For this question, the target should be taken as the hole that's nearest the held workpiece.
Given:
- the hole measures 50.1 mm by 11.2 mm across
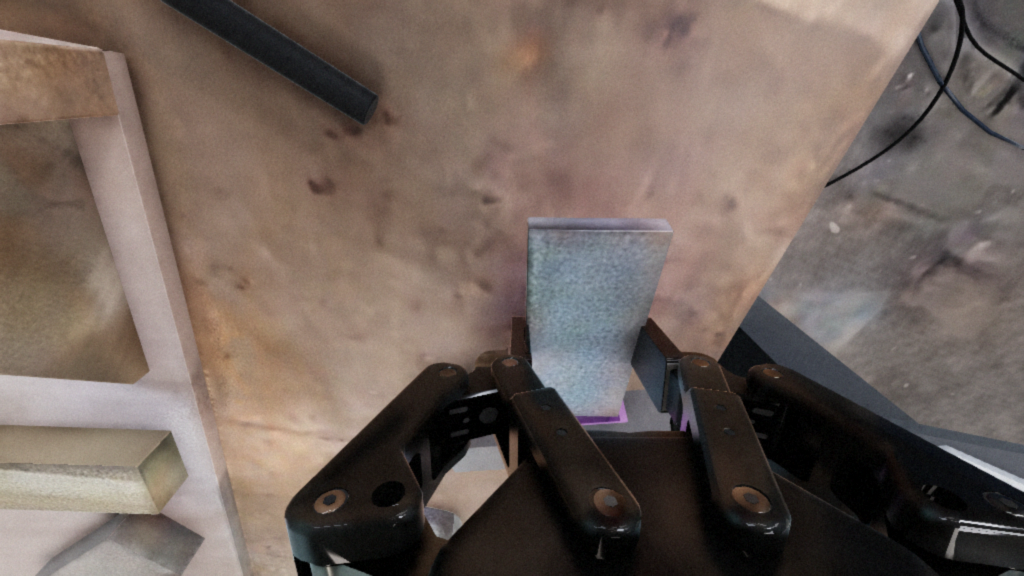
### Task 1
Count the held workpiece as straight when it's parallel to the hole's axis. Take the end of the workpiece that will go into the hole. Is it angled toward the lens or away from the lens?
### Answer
Toward the lens

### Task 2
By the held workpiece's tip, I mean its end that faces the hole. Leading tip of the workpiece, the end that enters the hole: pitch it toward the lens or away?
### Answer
Away

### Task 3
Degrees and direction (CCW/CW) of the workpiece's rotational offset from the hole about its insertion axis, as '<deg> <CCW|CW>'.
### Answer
2 CW
